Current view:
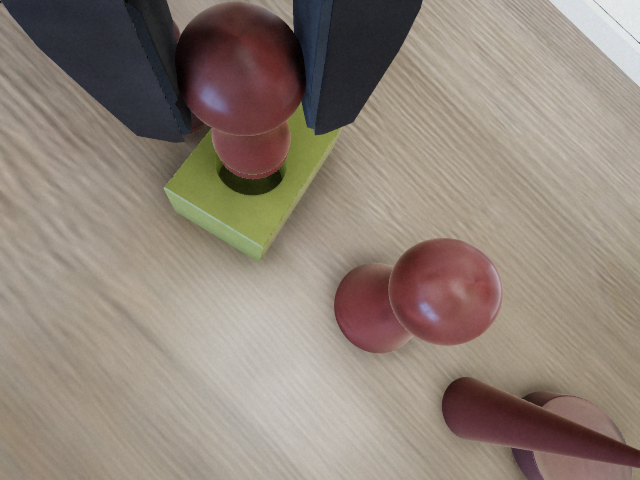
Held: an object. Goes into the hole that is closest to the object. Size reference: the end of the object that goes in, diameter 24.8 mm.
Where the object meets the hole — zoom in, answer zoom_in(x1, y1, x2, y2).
zoom_in(110, 0, 430, 320)
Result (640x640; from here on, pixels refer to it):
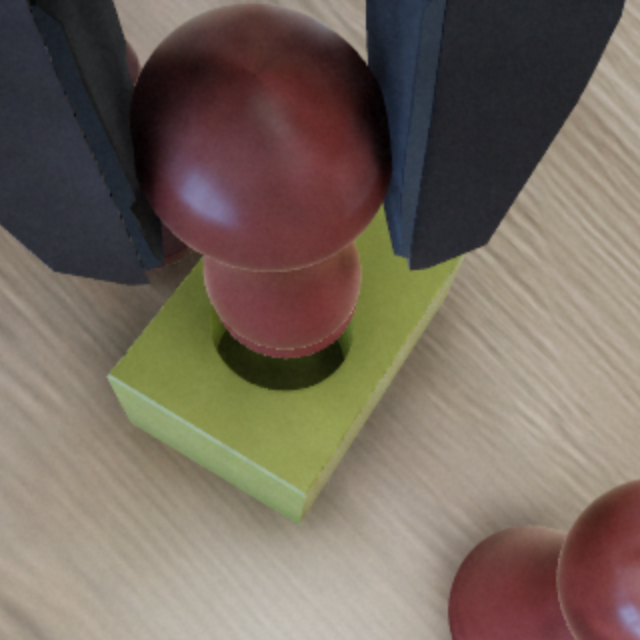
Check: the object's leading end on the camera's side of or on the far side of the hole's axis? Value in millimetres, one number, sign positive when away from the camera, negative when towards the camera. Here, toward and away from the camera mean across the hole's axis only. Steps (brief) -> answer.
Bottom at (286, 289), hole at (282, 324)
Gap along the axis ≈ 13.3 mm
Pushed straight in, it lands at (284, 324)
Its miss has a component of 0.5 px away from the camera
Scale that way ≈ 4.89 px/mm
Offset = 0.5 / 4.89 = 0.1 mm
=> 0.1
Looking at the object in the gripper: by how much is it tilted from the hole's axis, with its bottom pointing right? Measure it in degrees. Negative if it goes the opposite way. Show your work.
Bottom at (286, 289)
50 mm back along its center line: (262, 122)
If it were straight, that would be at (298, 60)
The difference has a component of 32.8 px left
At about 9.65 px/mm, that's 32.8 / 9.65 = 3.4 mm
Its rear end leans asin(3.4 / 50) = 4° that way, so its bottom points right
=> 4
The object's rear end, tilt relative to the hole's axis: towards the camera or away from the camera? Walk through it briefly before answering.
Bottom at (286, 289)
50 mm back along its center line: (262, 122)
If it were straight, that would be at (298, 60)
The difference has a component of 61.6 px towards the camera
At about 7.86 px/mm, that's 61.6 / 7.86 = 7.8 mm
Its rear end leans asin(7.8 / 50) = 9° that way, so its bottom points away from the camera
=> Towards
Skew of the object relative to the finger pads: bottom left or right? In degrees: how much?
Right, 1 degree
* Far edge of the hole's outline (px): (286, 261)
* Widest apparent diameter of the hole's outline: 144 px
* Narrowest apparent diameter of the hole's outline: 128 px
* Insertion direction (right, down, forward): [-0.19, 0.25, 0.95]
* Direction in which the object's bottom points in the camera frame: [-0.12, 0.10, 0.99]
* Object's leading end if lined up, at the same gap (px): (284, 289)
